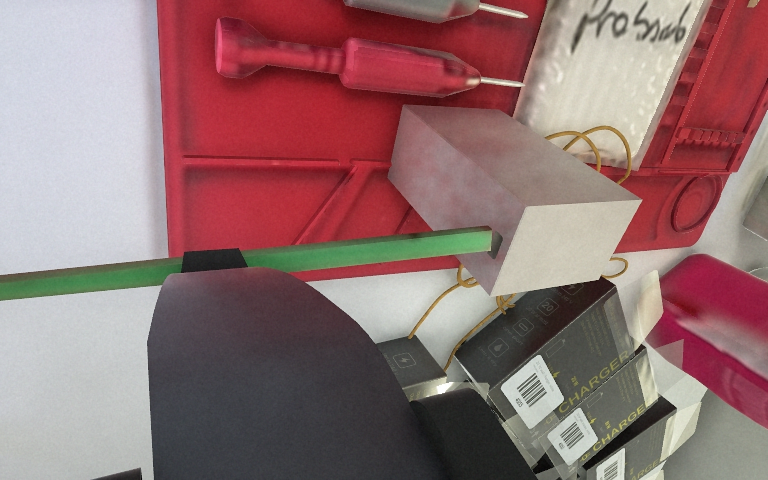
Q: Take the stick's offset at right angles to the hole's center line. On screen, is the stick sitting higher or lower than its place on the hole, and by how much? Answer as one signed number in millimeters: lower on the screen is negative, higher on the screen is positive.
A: +1.8 mm
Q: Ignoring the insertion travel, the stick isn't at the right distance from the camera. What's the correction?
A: Move it farther from the camera.
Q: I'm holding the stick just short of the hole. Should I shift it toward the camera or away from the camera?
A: I should shift it away from the camera.
